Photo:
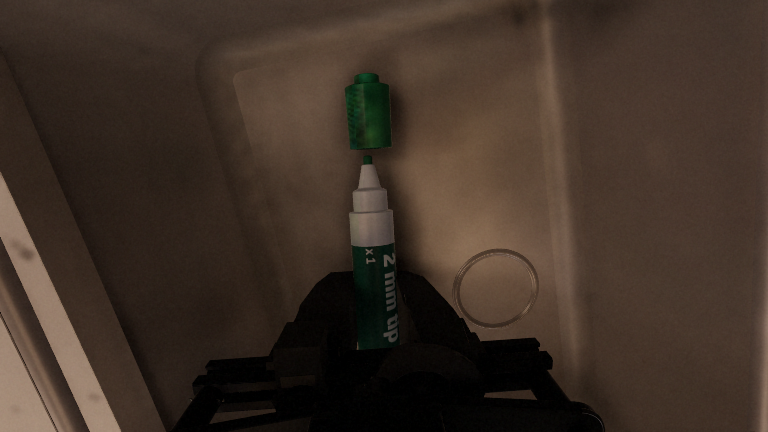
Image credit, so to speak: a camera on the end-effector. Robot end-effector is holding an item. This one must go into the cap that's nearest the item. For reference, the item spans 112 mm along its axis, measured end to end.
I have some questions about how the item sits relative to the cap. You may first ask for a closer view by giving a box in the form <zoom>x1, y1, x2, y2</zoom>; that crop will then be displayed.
<zoom>320, 130, 420, 230</zoom>
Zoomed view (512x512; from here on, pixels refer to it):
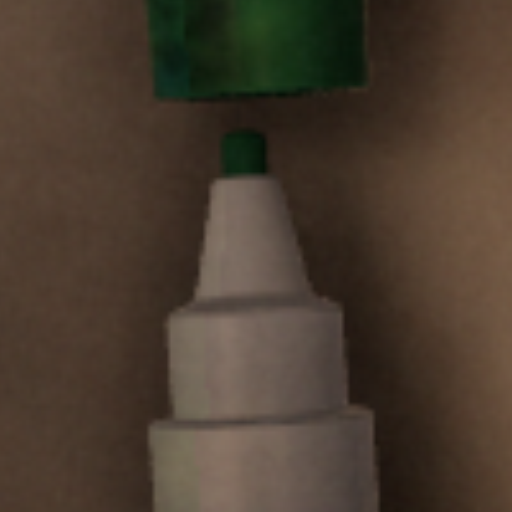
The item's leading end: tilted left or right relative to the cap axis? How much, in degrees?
Right, 1°
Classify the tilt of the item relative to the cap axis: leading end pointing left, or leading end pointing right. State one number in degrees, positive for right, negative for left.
+1
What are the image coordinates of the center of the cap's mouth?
(262, 96)
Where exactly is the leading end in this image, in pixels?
(243, 131)
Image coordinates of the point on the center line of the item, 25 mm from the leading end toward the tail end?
(263, 455)
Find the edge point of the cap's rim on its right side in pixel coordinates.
(352, 90)
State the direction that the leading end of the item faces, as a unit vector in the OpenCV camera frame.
[-0.06, -1.00, -0.08]
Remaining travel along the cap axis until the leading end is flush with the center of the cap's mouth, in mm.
3 mm
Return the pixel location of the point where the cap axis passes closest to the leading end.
(265, 130)
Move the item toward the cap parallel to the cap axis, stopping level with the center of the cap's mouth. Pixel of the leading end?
(240, 96)
